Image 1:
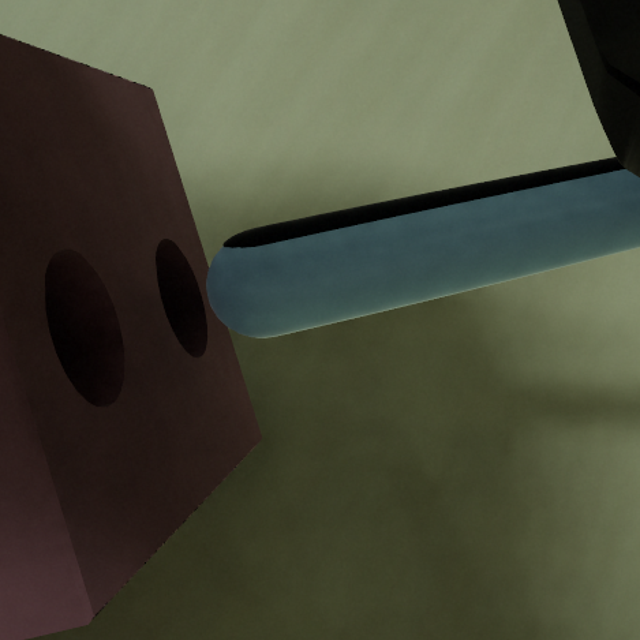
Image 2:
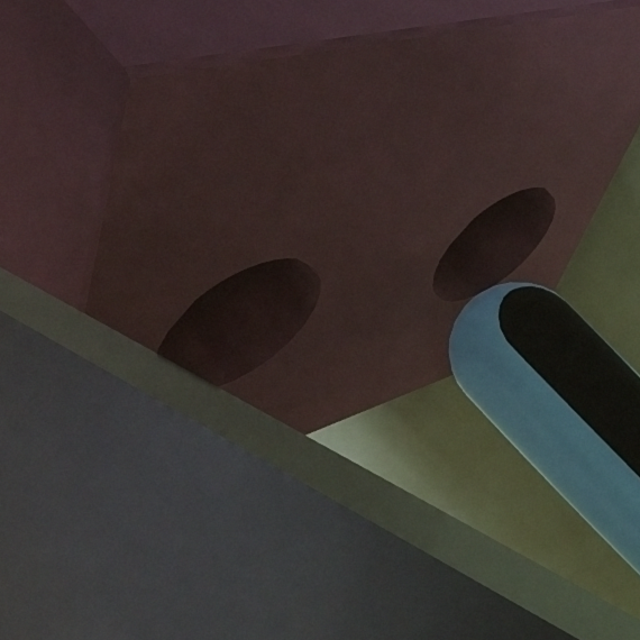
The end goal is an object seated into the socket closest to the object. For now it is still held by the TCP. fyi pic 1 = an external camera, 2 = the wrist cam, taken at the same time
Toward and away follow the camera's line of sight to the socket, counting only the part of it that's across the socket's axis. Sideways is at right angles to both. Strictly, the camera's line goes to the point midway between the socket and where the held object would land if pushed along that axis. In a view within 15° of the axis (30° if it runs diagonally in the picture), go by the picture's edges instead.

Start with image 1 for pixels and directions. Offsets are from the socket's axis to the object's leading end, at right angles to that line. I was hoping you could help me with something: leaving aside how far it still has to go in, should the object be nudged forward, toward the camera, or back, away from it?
back

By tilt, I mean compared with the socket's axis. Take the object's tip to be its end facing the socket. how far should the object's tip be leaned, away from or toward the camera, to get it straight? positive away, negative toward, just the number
+6°

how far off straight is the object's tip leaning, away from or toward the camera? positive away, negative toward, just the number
-6°

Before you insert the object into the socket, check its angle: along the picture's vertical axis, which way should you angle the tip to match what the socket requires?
Down

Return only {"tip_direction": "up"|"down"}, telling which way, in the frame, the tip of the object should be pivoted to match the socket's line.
{"tip_direction": "down"}

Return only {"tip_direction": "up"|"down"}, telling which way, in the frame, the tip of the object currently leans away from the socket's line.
{"tip_direction": "up"}

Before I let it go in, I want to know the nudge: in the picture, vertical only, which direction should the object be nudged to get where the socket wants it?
Up
